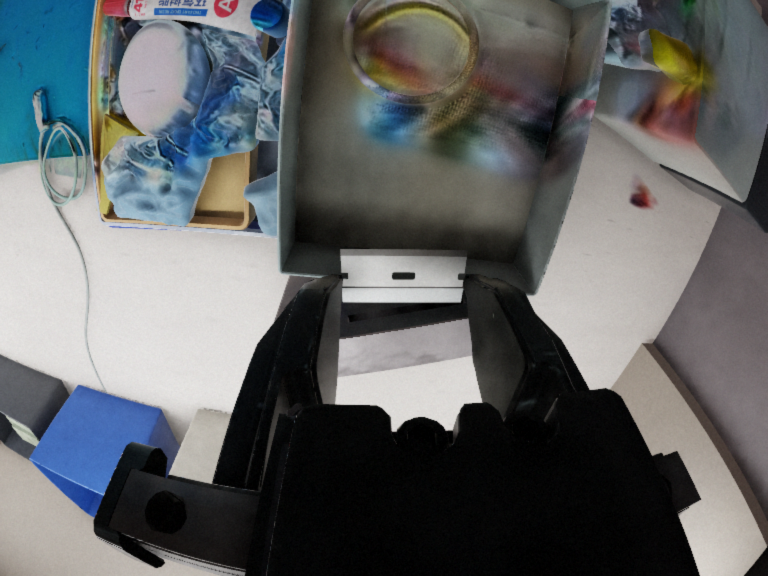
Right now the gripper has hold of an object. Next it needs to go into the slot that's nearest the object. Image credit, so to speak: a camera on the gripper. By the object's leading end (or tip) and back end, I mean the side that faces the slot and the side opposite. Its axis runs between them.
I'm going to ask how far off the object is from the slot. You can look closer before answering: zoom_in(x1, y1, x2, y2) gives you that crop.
zoom_in(300, 150, 540, 390)
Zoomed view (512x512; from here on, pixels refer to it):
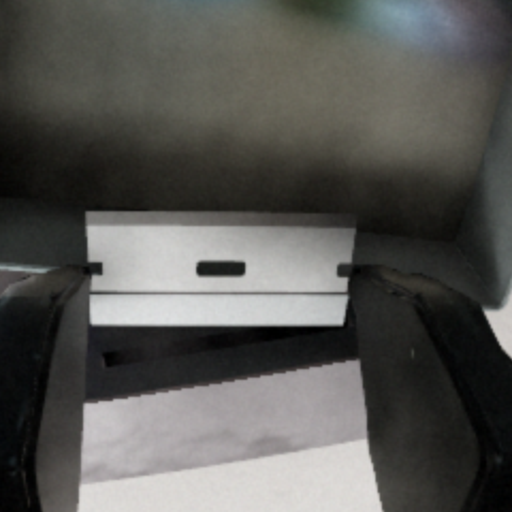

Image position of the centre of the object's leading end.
x=218, y=325

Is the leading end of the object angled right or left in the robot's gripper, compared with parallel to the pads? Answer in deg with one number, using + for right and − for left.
1

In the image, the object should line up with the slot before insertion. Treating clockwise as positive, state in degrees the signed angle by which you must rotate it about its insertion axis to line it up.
-3°

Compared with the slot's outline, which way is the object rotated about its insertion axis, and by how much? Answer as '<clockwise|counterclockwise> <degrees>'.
clockwise 3

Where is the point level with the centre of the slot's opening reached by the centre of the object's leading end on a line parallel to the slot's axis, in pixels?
x=223, y=360

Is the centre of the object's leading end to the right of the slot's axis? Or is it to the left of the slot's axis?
left

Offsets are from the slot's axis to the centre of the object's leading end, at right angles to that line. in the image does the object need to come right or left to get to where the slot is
right

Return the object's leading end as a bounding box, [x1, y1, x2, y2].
[91, 322, 342, 327]

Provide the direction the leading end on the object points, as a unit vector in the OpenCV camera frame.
[-0.01, 0.84, 0.55]

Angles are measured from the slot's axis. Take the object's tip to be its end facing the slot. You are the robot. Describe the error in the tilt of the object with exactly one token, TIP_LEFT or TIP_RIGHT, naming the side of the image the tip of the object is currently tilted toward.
TIP_LEFT

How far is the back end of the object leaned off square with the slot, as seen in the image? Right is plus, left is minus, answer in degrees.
9°

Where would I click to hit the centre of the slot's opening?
x=226, y=340

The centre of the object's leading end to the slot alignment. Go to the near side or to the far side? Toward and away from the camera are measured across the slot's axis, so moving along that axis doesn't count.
far side

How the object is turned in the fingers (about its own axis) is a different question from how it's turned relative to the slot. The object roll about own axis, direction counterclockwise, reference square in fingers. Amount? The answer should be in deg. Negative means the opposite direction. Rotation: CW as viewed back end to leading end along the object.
0

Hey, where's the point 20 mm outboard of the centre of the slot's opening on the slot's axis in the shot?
x=211, y=234

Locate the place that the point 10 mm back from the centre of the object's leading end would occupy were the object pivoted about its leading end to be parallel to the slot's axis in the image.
x=209, y=269

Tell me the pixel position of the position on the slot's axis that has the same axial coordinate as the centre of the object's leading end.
x=221, y=305
